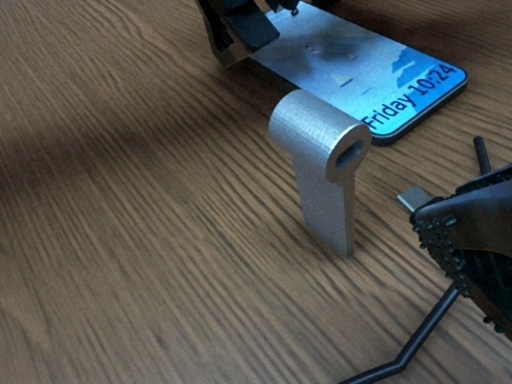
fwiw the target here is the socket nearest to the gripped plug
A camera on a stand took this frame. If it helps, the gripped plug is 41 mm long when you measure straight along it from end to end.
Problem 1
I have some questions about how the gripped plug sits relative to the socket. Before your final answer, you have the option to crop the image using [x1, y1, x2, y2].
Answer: [290, 130, 450, 290]
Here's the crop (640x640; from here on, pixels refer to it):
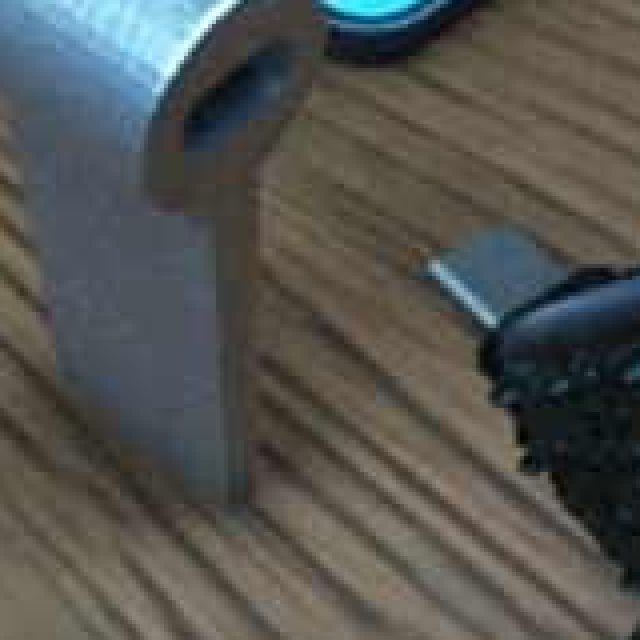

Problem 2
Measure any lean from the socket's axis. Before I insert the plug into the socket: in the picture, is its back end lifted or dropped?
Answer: Dropped

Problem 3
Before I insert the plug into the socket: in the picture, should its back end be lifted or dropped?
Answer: Lifted

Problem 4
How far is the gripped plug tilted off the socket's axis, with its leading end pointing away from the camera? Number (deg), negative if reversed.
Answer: 7
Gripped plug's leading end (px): (466, 249)
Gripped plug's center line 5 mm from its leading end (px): (515, 293)
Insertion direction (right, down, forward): [-0.62, -0.53, 0.58]
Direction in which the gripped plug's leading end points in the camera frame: [-0.47, -0.62, 0.63]
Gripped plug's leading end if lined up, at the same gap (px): (469, 247)
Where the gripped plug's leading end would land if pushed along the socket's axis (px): (233, 100)
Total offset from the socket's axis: 0.3 mm
